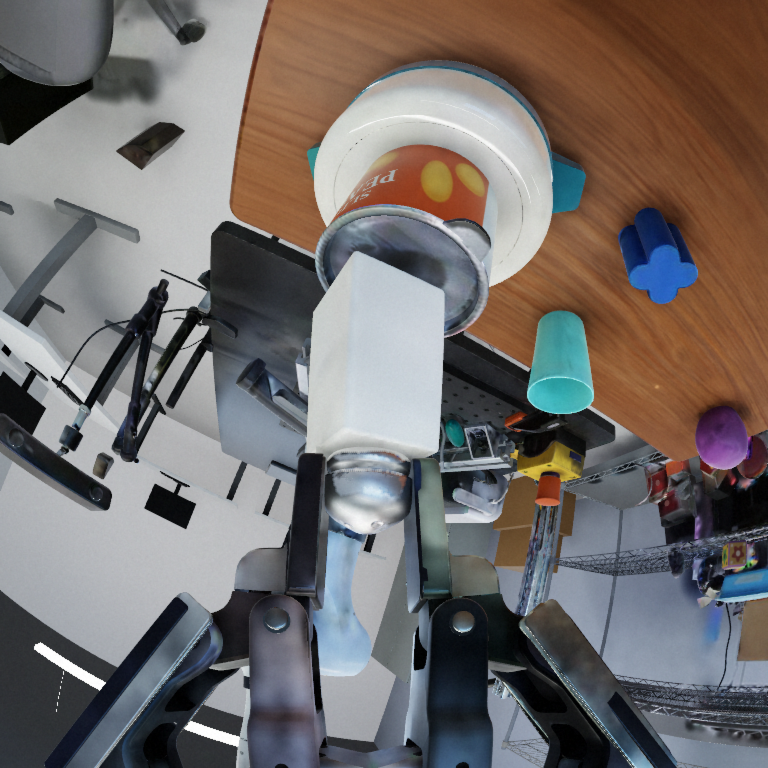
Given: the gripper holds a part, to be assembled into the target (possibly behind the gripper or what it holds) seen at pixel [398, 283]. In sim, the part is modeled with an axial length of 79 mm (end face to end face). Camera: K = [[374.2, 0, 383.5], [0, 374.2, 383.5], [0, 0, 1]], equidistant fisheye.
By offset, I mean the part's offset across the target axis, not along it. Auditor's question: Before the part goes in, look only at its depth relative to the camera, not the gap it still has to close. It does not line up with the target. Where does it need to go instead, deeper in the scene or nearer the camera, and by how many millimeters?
Nearer the camera, 4.7 mm

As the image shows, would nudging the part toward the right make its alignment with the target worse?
No

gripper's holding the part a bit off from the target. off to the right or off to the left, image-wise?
to the left

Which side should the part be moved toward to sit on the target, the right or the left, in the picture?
right

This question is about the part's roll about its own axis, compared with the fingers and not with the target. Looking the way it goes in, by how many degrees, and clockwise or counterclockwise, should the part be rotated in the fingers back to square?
It should be rotated 25° counterclockwise back to square.

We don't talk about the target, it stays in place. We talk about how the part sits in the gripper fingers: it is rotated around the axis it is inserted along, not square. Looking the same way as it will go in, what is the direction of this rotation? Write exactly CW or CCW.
CW

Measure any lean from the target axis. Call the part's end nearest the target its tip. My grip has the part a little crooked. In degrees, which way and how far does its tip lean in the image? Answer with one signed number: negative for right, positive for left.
14°

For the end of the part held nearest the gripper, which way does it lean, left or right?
right

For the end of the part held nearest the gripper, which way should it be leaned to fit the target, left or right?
left

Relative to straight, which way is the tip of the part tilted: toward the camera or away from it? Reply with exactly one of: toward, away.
away

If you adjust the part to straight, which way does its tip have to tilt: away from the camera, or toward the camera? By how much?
Toward the camera, 4 degrees

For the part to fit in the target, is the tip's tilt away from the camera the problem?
Yes
